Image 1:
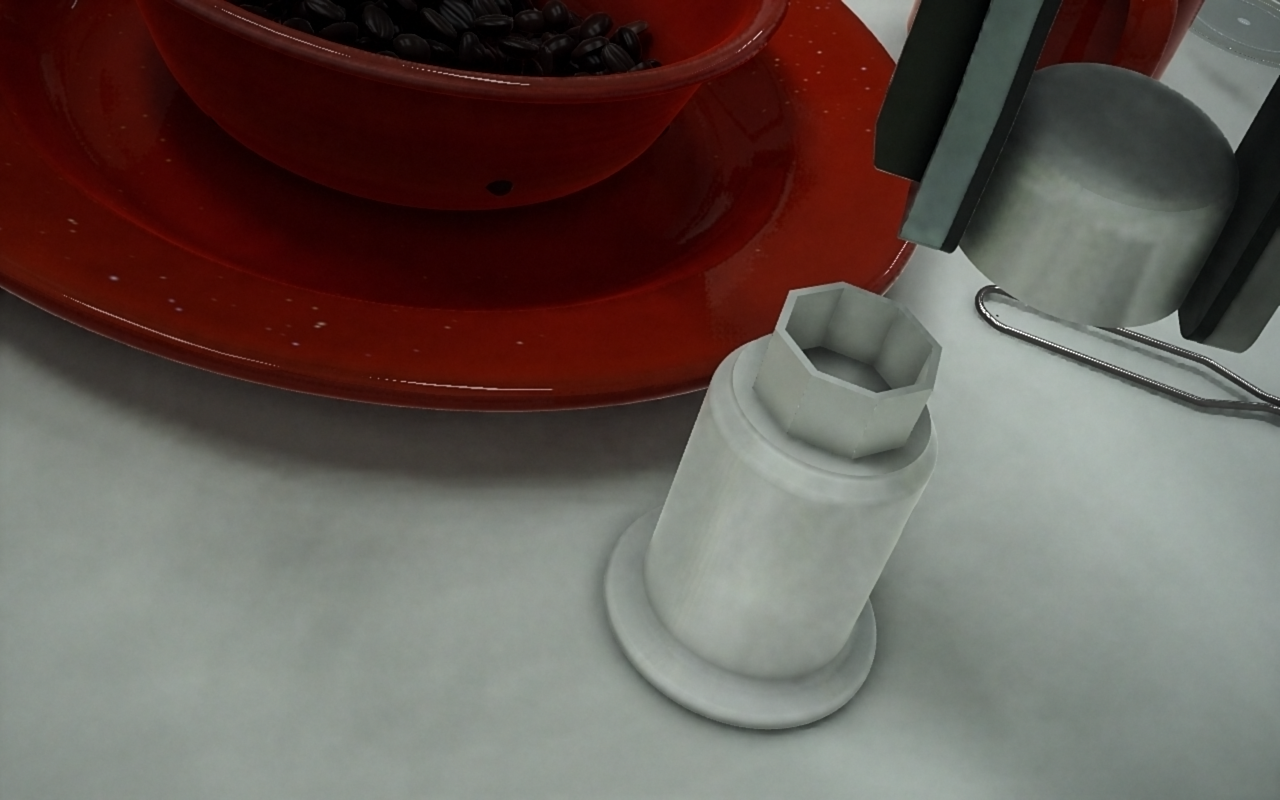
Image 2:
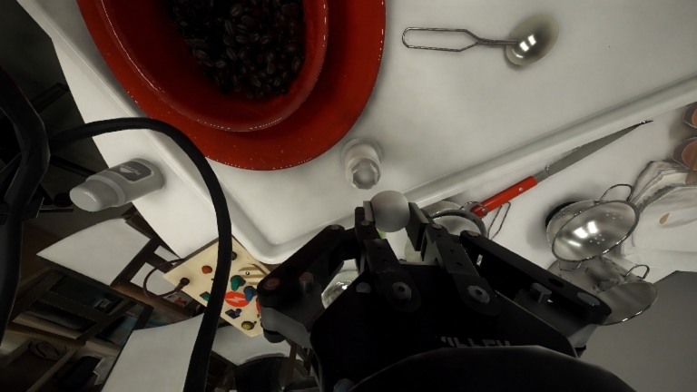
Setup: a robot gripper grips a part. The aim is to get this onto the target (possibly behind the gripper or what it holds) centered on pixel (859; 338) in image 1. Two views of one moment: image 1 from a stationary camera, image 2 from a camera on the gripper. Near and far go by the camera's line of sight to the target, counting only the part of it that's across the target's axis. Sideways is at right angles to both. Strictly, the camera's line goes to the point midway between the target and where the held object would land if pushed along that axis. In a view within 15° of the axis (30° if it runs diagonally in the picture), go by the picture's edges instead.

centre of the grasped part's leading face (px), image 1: (1069, 233)
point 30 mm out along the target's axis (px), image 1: (933, 172)
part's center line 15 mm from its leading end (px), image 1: (1121, 139)
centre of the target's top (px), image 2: (364, 178)
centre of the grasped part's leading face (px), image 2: (388, 206)
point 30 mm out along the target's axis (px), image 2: (366, 192)
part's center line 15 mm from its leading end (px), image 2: (390, 218)
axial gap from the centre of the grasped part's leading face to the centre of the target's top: 34.0 mm
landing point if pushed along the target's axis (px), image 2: (382, 189)
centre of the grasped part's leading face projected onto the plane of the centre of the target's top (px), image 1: (966, 423)
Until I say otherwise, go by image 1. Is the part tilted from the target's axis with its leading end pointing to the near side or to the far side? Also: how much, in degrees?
far side, 7°
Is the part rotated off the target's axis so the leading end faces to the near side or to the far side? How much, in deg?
far side, 7°
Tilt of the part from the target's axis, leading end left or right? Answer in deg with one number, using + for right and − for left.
0
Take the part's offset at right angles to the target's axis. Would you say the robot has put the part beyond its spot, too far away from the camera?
No
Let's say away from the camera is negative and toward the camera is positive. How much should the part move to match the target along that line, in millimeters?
-7.7 mm
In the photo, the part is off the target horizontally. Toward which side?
The right side
